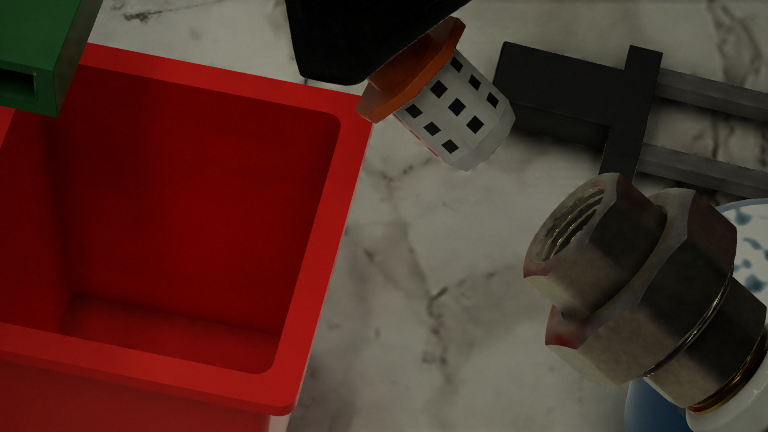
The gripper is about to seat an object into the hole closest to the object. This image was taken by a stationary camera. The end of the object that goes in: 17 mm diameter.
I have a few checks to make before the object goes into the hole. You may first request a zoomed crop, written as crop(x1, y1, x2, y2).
crop(310, 0, 650, 340)
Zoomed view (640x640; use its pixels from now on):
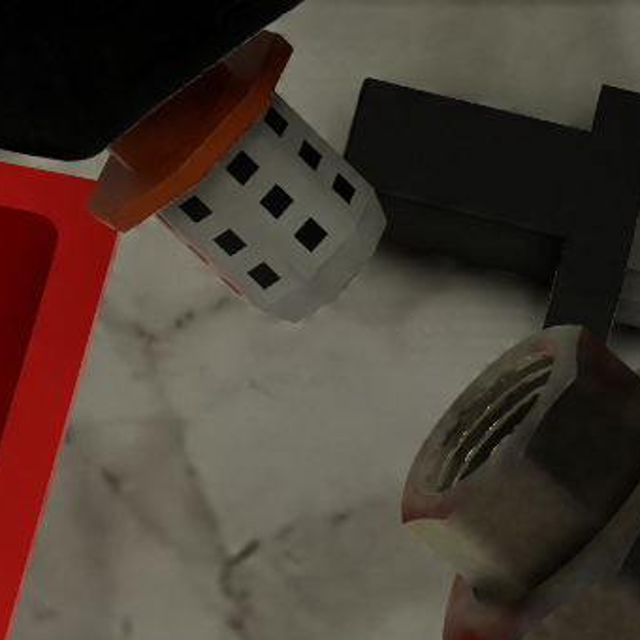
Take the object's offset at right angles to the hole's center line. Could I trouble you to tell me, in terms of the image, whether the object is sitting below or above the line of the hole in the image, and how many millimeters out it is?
Above, 1.2 mm
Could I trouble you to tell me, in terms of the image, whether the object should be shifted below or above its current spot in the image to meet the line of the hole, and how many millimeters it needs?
Below, 1.2 mm
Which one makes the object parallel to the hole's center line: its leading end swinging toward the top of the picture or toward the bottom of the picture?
up
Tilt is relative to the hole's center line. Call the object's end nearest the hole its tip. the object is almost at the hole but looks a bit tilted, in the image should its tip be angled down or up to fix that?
its tip should be angled up.
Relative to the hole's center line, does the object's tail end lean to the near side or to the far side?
near side
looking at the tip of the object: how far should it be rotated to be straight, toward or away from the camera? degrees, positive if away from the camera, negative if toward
-2°
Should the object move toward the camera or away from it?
toward
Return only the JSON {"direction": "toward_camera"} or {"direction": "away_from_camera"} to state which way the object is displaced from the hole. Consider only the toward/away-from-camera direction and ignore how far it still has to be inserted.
{"direction": "away_from_camera"}
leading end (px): [334, 270]
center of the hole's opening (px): [484, 418]
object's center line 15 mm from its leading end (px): [233, 172]
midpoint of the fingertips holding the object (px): [150, 106]
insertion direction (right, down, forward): [0.74, 0.63, 0.25]
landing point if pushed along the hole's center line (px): [489, 407]
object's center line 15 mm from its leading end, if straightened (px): [227, 177]
